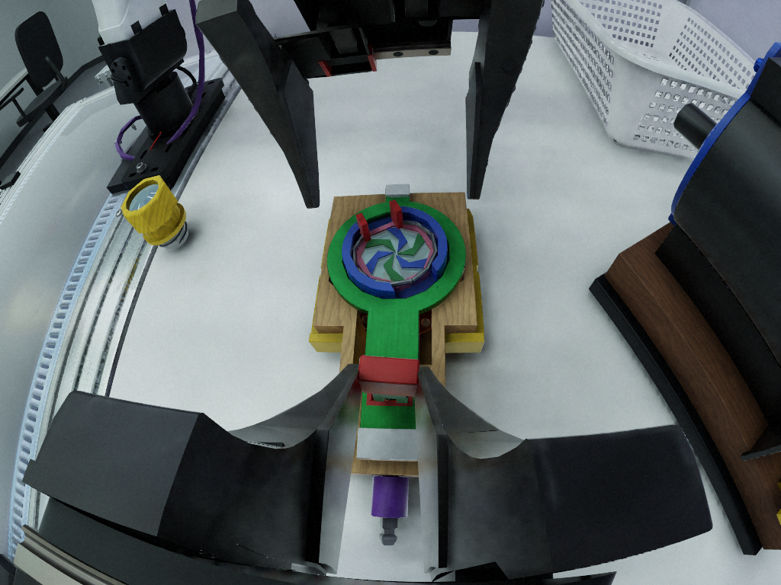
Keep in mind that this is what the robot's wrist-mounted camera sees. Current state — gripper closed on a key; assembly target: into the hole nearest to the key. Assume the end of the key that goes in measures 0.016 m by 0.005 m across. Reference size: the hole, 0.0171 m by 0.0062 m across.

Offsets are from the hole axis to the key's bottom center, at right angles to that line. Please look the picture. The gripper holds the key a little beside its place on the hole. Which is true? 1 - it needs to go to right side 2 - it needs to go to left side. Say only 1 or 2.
2
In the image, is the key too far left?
No
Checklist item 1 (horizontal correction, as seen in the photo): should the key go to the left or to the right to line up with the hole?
Left
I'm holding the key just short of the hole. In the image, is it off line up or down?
down
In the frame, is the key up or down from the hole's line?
It's down from the line in the frame.
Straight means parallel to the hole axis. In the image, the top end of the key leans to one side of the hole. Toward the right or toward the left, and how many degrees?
Toward the right, 4.4°
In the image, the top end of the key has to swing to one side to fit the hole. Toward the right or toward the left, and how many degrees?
Toward the left, 4.4°
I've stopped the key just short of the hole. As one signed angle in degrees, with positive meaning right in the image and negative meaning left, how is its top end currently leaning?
4.4°
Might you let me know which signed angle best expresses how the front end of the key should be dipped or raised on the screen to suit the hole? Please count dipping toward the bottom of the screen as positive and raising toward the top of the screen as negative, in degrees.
+1.7°
